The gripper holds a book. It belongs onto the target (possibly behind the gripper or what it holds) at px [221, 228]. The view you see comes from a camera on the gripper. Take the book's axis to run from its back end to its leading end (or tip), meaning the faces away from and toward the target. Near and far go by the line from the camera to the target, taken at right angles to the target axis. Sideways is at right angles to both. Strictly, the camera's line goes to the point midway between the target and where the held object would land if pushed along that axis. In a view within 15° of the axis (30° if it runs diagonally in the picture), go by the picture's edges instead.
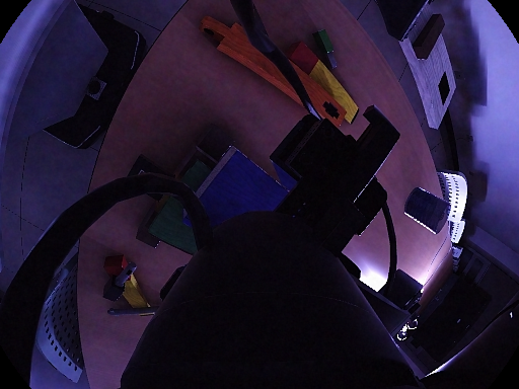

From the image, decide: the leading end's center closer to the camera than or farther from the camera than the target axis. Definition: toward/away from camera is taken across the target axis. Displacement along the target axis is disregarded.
Closer
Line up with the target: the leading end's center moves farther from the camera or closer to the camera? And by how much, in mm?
Farther, 8.3 mm
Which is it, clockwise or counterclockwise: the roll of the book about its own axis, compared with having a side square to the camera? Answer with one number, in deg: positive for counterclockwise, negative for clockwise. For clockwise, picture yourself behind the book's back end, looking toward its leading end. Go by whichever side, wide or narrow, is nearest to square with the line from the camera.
21
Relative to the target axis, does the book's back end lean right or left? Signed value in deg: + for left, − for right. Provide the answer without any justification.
2
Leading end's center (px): [254, 211]
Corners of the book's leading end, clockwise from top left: [232, 144], [312, 211], [270, 257], [182, 210]
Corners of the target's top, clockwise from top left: [197, 159], [287, 222], [240, 274], [147, 232]
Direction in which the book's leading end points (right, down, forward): [-0.32, -0.41, 0.86]
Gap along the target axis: 12.3 mm
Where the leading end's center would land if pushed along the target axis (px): [250, 205]
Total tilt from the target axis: 2°
